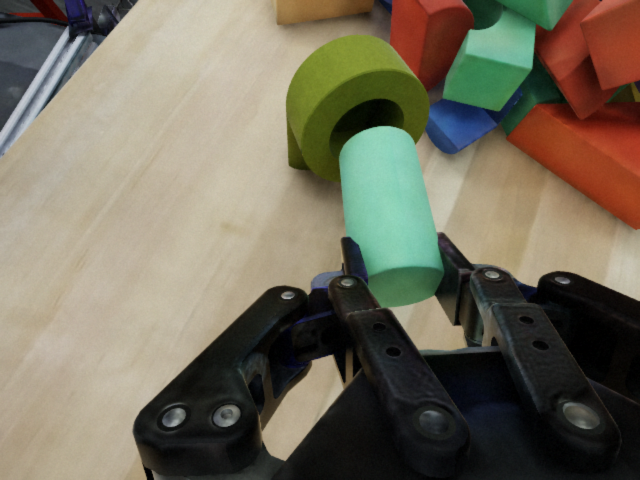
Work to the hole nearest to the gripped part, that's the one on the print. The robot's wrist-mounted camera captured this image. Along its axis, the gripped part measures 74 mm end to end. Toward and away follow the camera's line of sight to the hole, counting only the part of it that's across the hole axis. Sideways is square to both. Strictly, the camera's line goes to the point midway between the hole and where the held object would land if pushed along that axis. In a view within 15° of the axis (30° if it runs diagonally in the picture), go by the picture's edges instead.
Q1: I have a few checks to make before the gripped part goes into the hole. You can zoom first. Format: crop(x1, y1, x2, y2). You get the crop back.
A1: crop(220, 90, 520, 390)
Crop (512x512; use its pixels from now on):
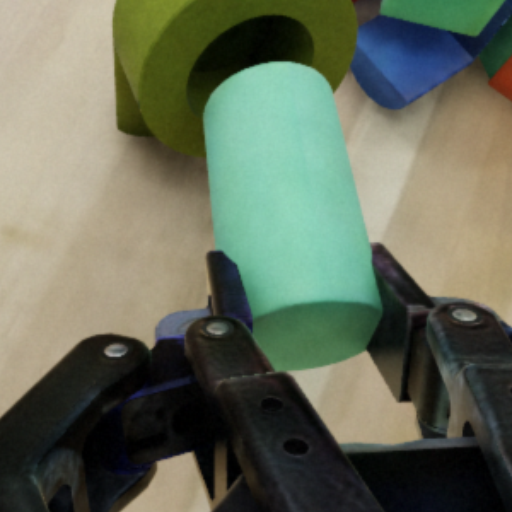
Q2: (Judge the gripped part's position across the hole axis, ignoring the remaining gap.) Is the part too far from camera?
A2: Yes
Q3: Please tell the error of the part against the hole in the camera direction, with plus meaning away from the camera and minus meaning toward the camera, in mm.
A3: +3 mm
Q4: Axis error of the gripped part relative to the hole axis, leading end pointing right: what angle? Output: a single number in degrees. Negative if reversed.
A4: 14
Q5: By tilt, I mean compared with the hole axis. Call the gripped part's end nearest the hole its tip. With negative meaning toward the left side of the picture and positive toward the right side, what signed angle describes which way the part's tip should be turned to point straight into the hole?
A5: -14°
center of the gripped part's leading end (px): (266,109)
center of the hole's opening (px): (250,74)
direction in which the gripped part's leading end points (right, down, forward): [-0.04, -0.84, 0.55]
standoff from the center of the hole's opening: 12 mm
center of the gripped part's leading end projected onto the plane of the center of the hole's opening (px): (251,82)
